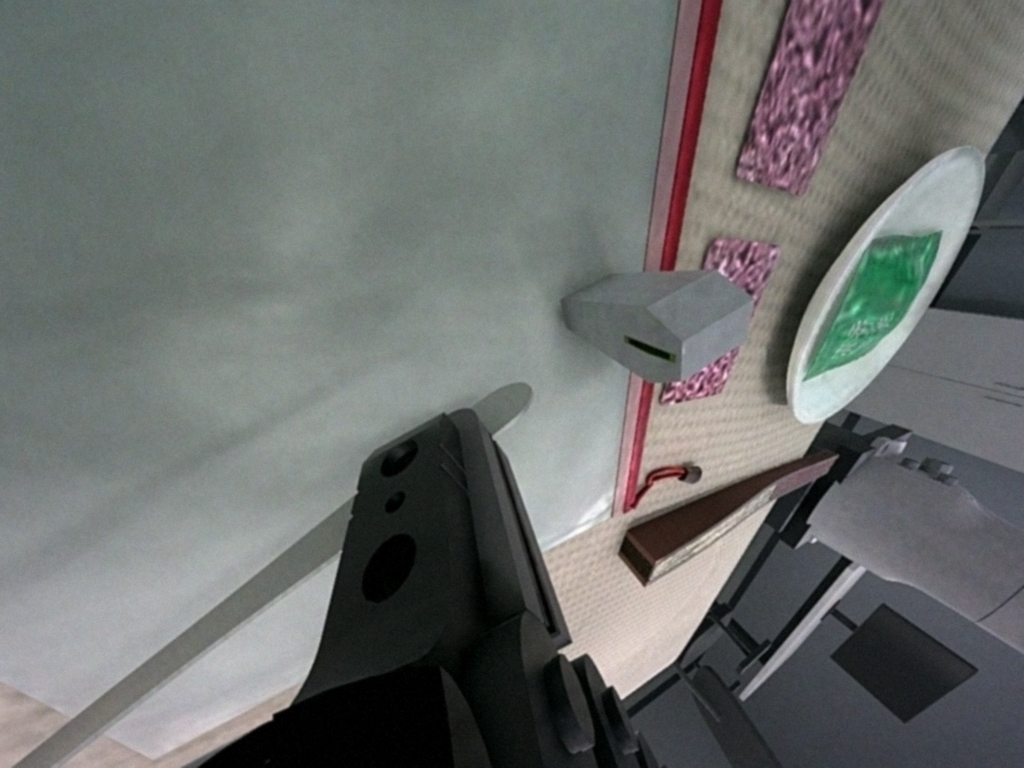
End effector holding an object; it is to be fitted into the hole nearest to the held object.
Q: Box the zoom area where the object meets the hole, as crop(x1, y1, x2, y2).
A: crop(490, 220, 770, 500)
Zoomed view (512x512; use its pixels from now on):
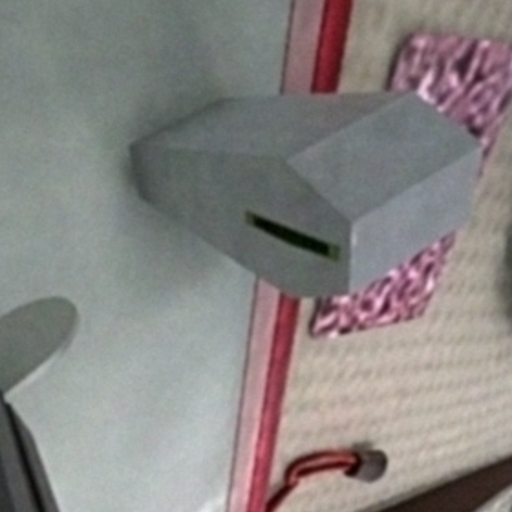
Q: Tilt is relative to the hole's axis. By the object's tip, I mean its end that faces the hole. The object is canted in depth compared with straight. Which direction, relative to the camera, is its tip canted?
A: Toward the camera
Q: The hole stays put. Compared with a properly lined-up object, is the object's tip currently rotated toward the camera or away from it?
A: The tip is rotated 3.1° toward the camera.
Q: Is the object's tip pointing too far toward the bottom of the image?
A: No
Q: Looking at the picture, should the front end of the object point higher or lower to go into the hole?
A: lower
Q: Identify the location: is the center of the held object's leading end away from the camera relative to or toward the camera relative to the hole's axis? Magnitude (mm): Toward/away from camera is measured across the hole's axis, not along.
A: Toward, 5.2 mm
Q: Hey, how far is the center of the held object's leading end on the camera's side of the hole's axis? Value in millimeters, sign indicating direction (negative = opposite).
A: +5.2
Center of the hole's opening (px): (288, 235)
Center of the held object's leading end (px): (72, 304)
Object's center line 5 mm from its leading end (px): (41, 328)
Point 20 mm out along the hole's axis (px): (179, 299)
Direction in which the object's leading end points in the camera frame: [0.79, -0.59, 0.17]
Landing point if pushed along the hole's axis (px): (285, 185)
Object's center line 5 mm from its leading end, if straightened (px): (38, 324)
